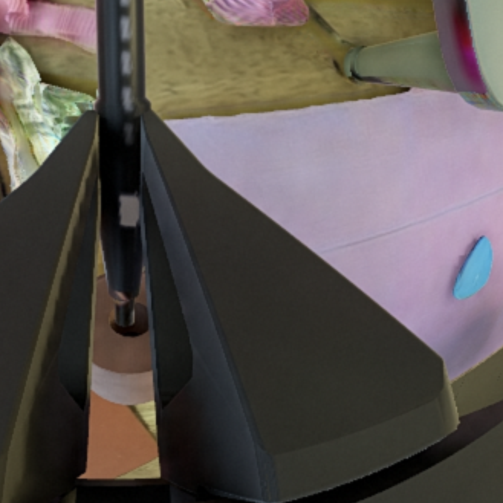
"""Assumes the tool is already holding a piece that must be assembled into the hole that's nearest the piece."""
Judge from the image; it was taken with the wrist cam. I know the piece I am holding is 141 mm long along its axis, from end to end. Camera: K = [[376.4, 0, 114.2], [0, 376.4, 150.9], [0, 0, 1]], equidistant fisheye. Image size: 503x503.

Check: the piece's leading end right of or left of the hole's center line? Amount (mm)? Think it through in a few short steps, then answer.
Leading end at (124, 320), hole at (130, 319)
Gap along the axis ≈ 2.5 mm
Pushed straight in, it lands at (125, 324)
Its miss has a component of 6.0 px left
Scale that way ≈ 3.32 px/mm
Offset = 6.0 / 3.32 = 1.8 mm
Answer: Left, 1.8 mm
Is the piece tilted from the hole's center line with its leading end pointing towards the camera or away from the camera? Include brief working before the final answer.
Leading end at (124, 320)
50 mm back along its center line: (122, 160)
If it were straight, that would be at (120, 192)
The difference has a component of 38.7 px away from the camera
At about 2.8 px/mm, that's 38.7 / 2.8 = 13.8 mm
Its back end leans asin(13.8 / 50) = 16° that way, so its leading end points towards the camera
Answer: Towards
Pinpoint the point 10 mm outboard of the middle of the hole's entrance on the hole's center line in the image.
(130, 301)
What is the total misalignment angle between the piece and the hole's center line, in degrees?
16°
